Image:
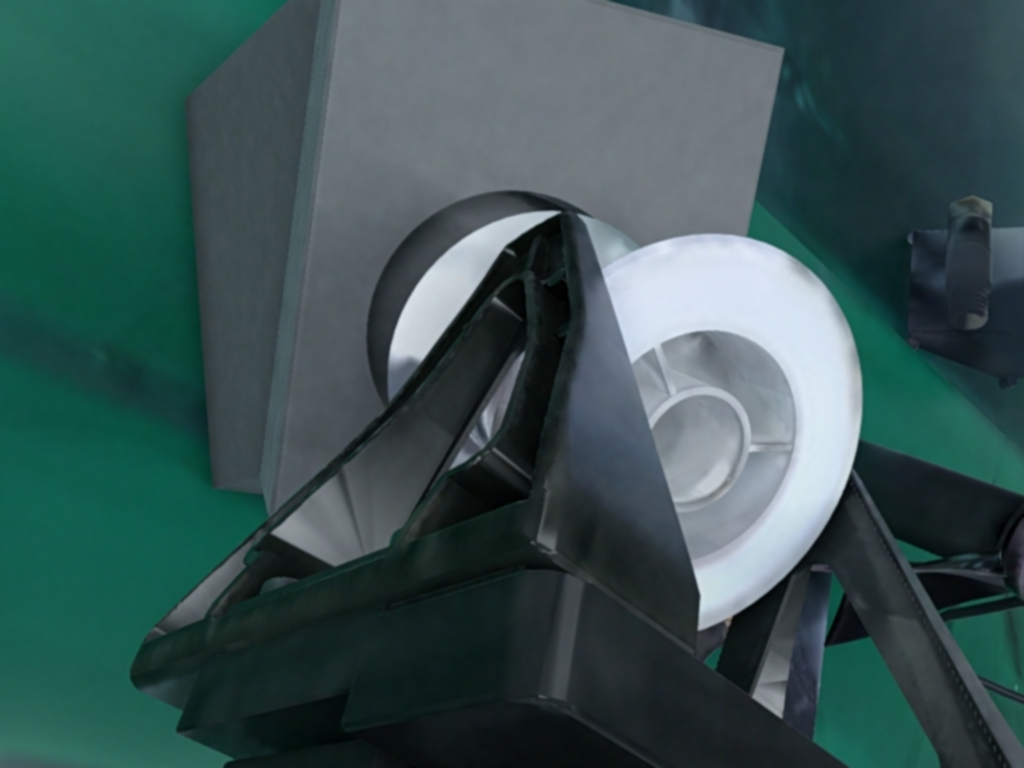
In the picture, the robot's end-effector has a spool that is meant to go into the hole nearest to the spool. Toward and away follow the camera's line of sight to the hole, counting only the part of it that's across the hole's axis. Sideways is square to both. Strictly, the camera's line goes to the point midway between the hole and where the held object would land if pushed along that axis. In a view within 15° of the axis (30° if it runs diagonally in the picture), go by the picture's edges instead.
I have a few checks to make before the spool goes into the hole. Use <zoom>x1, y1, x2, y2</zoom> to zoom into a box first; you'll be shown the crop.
<zoom>240, 0, 860, 620</zoom>
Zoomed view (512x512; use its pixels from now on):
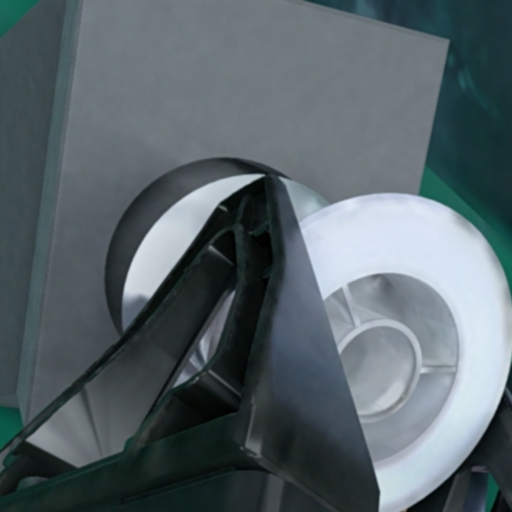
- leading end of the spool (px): [248, 304]
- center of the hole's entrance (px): [225, 277]
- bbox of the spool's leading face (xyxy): [121, 174, 361, 423]
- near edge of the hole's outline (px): [117, 222]
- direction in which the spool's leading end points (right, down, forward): [-0.40, -0.26, 0.88]
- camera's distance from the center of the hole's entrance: 21.8 cm
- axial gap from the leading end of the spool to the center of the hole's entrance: 23.8 mm
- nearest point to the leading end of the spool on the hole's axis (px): [254, 291]
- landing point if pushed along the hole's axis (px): [219, 288]
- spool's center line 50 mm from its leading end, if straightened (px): [336, 351]
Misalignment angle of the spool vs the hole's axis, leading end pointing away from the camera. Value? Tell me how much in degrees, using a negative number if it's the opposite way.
-6.7
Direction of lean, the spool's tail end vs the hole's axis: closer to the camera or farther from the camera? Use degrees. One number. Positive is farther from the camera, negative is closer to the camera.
6.7
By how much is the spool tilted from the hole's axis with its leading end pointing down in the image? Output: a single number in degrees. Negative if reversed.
-1.2
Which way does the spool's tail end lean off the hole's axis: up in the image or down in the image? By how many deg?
down, 1.2 deg
